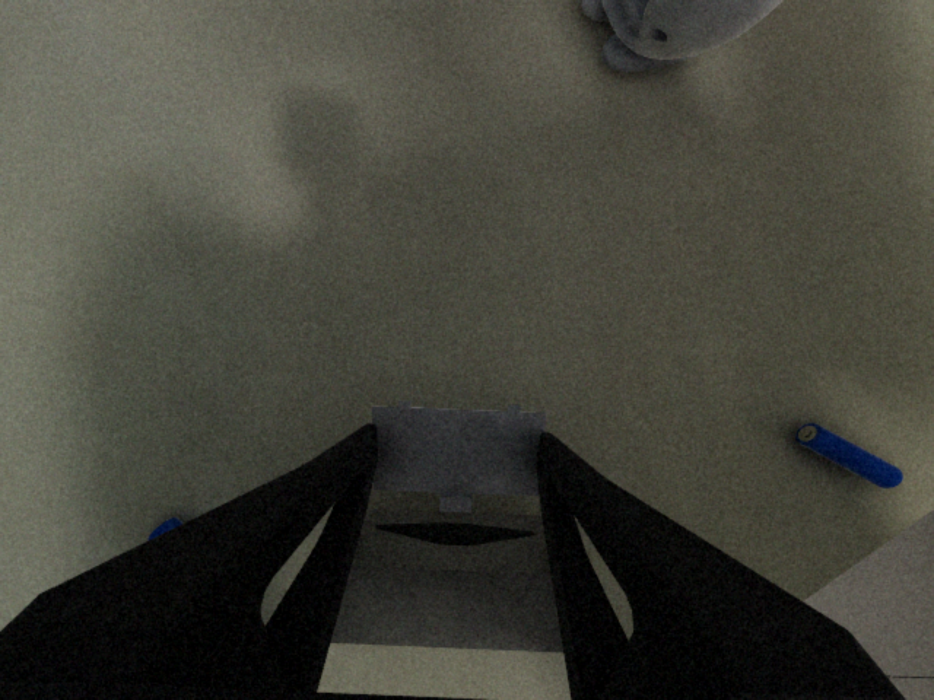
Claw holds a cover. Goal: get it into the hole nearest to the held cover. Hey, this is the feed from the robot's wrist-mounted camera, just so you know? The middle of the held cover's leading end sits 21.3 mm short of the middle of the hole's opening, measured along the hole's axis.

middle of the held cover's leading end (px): [455, 507]
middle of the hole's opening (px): [455, 533]
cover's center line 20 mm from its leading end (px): [457, 455]
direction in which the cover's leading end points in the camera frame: [-0.04, 0.98, 0.20]
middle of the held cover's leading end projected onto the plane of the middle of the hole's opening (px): [453, 555]
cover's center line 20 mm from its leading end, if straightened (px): [457, 458]

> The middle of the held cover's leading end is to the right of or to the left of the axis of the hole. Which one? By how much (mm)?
0 mm

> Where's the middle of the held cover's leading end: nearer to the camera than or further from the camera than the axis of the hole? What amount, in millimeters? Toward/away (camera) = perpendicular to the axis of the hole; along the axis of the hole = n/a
nearer, 10 mm

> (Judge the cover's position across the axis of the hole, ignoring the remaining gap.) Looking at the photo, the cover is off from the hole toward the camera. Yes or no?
Yes

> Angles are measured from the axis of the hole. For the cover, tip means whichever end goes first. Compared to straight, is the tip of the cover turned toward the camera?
Yes

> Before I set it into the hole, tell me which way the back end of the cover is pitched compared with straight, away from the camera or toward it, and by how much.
Away from the camera by 4°

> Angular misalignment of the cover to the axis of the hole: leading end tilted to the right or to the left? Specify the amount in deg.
0°
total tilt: 5°
